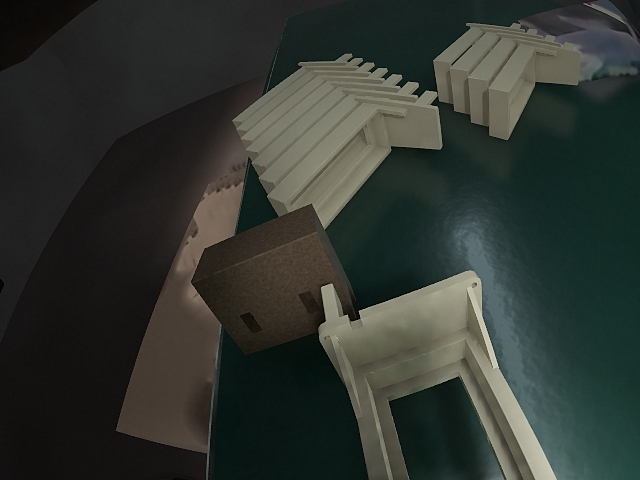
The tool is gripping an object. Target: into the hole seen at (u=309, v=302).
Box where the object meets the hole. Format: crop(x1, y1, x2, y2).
crop(250, 240, 410, 400)
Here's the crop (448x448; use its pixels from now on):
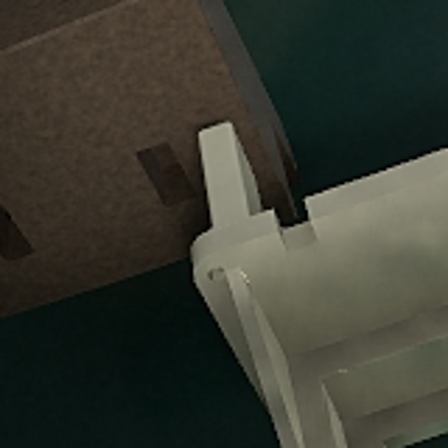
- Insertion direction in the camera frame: [-0.09, -0.47, 0.88]
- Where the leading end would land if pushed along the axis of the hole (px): (218, 115)
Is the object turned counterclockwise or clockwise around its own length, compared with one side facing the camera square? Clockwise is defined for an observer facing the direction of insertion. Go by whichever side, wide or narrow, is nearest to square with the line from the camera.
Counterclockwise
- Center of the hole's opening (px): (166, 175)
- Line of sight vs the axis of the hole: 38.9°
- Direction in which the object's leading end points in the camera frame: [-0.09, -0.50, 0.86]
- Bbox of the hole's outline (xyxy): [134, 140, 197, 208]
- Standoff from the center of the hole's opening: 10 mm
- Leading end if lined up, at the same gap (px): (171, 216)
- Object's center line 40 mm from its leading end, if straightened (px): (270, 370)
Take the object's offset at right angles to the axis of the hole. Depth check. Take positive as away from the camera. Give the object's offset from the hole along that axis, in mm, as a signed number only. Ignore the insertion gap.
-10
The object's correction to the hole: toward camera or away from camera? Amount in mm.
Away from camera, 10 mm.
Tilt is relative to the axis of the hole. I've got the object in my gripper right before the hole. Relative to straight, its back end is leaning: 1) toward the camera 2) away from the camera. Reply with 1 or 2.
2
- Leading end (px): (226, 154)
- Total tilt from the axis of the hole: 1.9°
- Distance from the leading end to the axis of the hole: 14 mm
